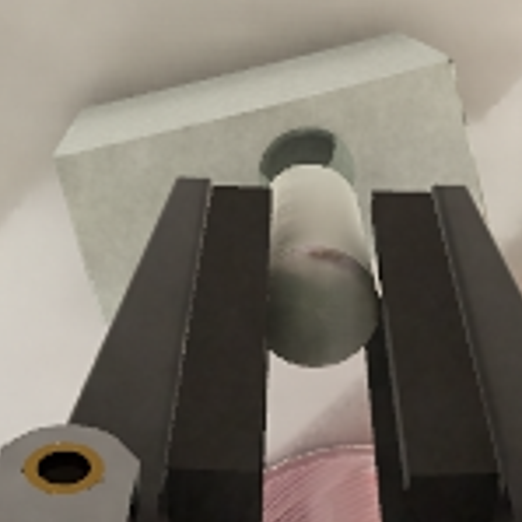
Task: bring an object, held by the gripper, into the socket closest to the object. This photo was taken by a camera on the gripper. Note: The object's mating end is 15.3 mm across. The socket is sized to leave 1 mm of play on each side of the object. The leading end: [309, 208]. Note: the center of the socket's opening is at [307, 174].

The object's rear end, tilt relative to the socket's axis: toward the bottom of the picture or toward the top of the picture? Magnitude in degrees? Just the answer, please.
0°

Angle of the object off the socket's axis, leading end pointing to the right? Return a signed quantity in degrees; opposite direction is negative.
4

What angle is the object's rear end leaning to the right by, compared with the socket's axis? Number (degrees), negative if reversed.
-4

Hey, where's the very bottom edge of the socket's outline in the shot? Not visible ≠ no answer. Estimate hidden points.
[307, 221]

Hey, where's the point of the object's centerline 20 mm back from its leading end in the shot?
[314, 243]

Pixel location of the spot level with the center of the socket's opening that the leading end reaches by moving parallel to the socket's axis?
[295, 176]

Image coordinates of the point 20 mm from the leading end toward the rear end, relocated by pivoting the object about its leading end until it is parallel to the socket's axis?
[325, 243]
